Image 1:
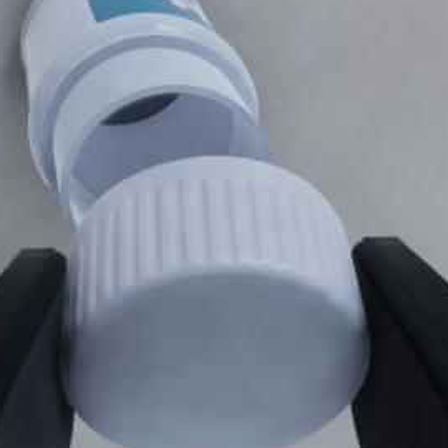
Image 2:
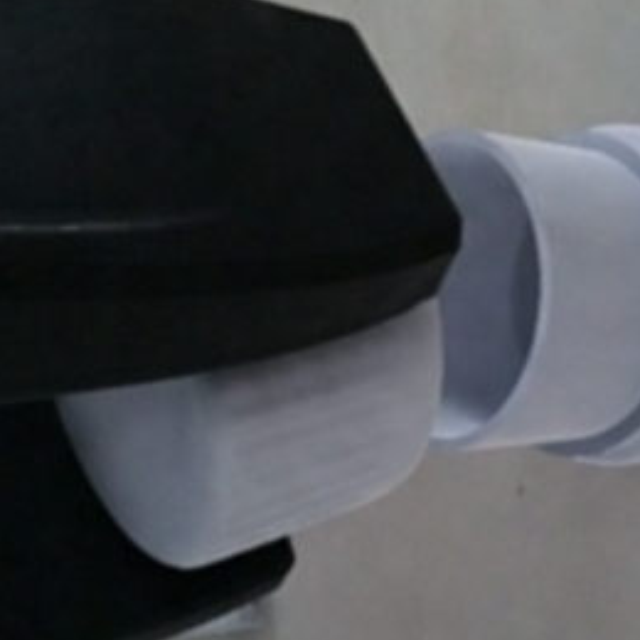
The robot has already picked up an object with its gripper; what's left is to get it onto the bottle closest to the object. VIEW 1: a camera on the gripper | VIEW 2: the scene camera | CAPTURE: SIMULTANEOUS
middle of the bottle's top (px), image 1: (169, 186)
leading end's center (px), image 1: (208, 263)
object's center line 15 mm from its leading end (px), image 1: (216, 355)
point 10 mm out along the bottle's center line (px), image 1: (182, 219)
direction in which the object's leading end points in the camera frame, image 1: [-0.09, -0.60, 0.80]
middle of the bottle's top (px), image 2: (438, 289)
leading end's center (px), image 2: (299, 291)
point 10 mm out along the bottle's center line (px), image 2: (348, 284)
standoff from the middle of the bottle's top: 16.8 mm
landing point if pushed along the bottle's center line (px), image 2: (461, 299)
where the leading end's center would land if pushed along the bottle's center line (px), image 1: (184, 203)
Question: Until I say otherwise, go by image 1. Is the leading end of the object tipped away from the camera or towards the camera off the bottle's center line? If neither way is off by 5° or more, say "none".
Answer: towards
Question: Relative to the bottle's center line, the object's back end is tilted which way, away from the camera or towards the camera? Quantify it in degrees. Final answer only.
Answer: away, 11.0°
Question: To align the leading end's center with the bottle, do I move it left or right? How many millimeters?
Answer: left, 1.0 mm
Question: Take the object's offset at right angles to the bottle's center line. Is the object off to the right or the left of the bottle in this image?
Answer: The right
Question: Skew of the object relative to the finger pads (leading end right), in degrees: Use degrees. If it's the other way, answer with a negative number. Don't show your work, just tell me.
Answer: -1.6
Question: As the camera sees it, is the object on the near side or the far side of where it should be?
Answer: the far side
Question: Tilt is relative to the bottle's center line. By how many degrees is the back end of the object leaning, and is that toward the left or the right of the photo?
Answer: 11.8°, toward the left.
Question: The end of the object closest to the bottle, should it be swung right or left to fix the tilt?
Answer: It should be swung left.
